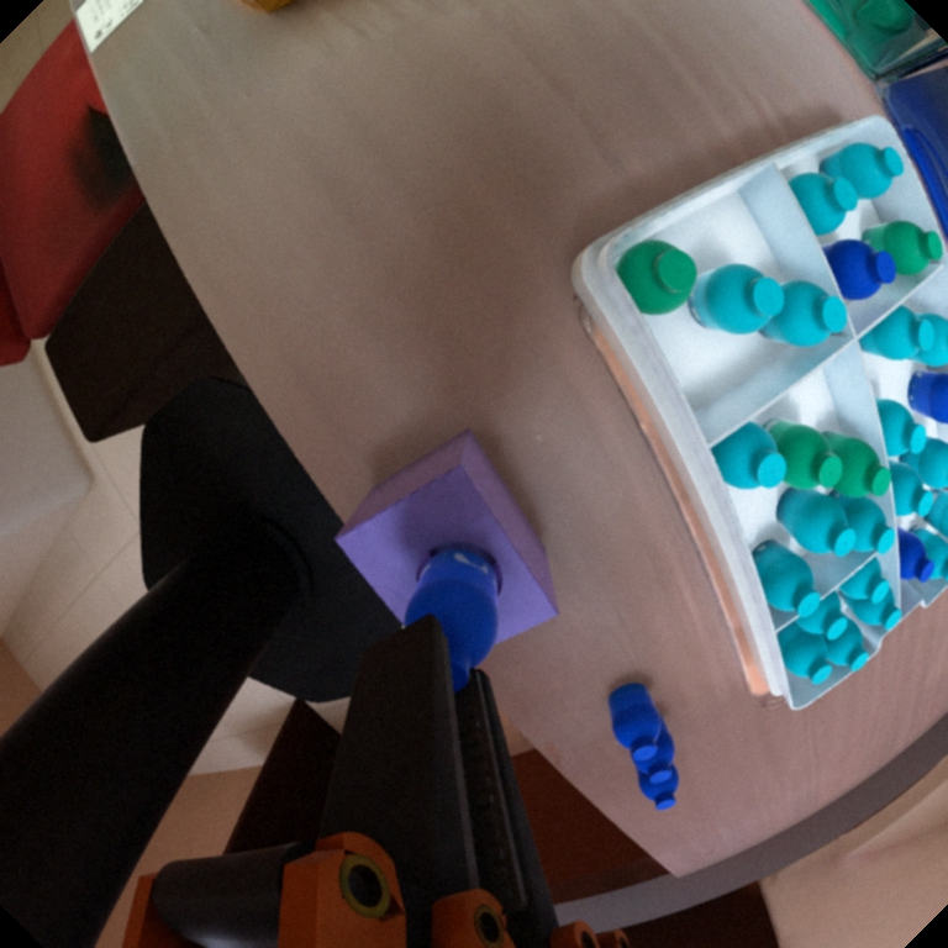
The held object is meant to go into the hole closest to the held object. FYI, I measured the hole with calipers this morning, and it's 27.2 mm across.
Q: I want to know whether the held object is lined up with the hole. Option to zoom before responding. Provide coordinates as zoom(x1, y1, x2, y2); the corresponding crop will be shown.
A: zoom(390, 510, 550, 670)
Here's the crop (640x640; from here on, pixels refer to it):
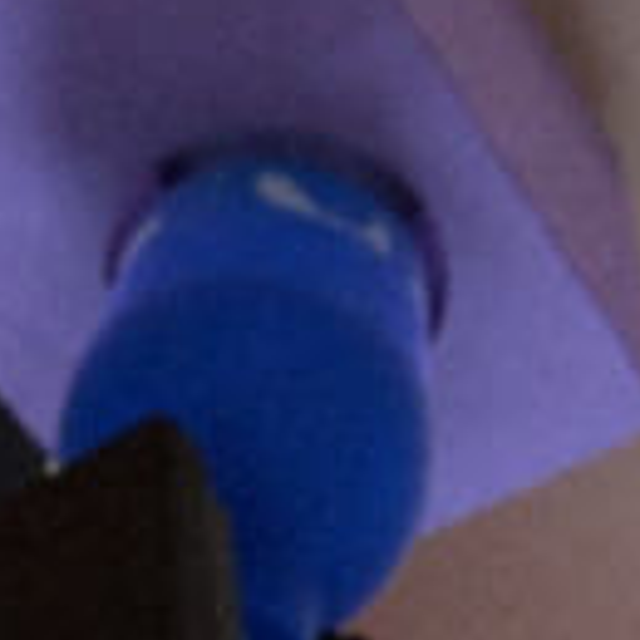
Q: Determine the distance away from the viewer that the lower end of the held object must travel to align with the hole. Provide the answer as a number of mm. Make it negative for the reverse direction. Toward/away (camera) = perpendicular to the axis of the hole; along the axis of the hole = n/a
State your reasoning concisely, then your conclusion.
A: Leading end at (275, 284), hole at (275, 281)
Gap along the axis ≈ 0.9 mm
Pushed straight in, it lands at (276, 279)
Its miss has a component of 2.1 px toward the viewer
Scale that way ≈ 10.68 px/mm
Offset = 2.1 / 10.68 = 0.2 mm
=> 0.2
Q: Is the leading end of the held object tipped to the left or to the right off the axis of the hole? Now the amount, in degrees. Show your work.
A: Leading end at (275, 284)
20 mm back along its center line: (245, 447)
If it were straight, that would be at (254, 437)
The difference has a component of 7.4 px to the left
At about 14.65 px/mm, that's 7.4 / 14.65 = 0.5 mm
Its rear end leans asin(0.5 / 20) = 1° that way, so its leading end points to the right
=> 1° right
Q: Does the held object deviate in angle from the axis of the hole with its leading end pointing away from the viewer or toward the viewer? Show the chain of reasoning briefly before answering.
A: Leading end at (275, 284)
20 mm back along its center line: (245, 447)
If it were straight, that would be at (254, 437)
The difference has a component of 11.3 px away from the viewer
At about 11.38 px/mm, that's 11.3 / 11.38 = 1.0 mm
Its rear end leans asin(1.0 / 20) = 3° that way, so its leading end points toward the viewer
=> toward
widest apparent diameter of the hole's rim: 345 px
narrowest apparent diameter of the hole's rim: 289 px
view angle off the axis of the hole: 32°
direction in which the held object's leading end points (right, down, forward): [0.07, -0.35, 0.93]
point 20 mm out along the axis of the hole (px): (254, 432)
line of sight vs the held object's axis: 35°
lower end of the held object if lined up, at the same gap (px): (275, 286)
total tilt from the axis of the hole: 3°
